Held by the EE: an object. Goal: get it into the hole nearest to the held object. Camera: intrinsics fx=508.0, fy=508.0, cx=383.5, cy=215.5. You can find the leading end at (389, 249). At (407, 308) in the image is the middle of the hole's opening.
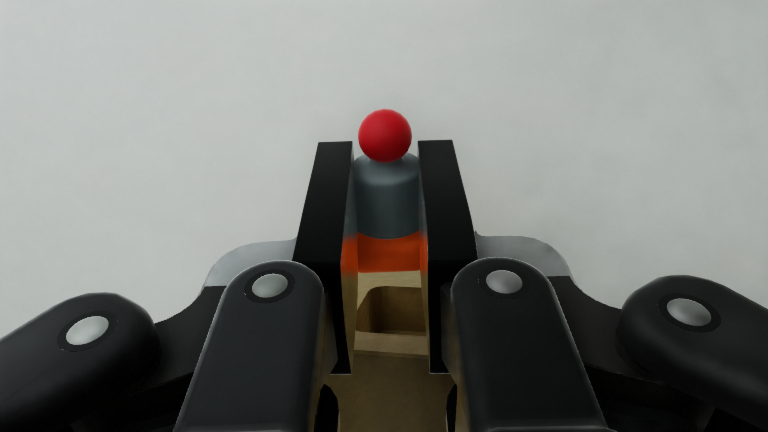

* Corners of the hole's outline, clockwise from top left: (371, 285), (461, 289), (453, 338), (344, 330)
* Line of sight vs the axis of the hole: 65 degrees
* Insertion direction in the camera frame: [0.03, 0.97, 0.25]
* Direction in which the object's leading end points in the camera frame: [0.04, 0.83, 0.55]
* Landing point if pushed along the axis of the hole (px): (391, 314)
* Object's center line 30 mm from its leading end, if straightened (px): (384, 104)
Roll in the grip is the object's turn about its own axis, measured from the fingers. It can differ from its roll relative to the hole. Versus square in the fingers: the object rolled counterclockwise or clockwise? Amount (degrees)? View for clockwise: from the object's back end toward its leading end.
Counterclockwise, 1 degree
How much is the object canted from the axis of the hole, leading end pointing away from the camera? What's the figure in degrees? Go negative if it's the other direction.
+19
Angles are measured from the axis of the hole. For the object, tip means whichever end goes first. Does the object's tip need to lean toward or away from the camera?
It needs to lean toward the camera.
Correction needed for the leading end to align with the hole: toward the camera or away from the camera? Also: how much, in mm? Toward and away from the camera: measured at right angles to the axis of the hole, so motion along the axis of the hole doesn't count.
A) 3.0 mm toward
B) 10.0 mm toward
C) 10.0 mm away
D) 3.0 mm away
D
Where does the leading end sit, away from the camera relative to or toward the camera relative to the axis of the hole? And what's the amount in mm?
Toward, 3.0 mm
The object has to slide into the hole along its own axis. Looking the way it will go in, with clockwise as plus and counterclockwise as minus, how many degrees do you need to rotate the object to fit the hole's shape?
+12°
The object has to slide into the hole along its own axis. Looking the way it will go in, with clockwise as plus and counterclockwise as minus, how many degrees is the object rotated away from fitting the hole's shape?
-12°
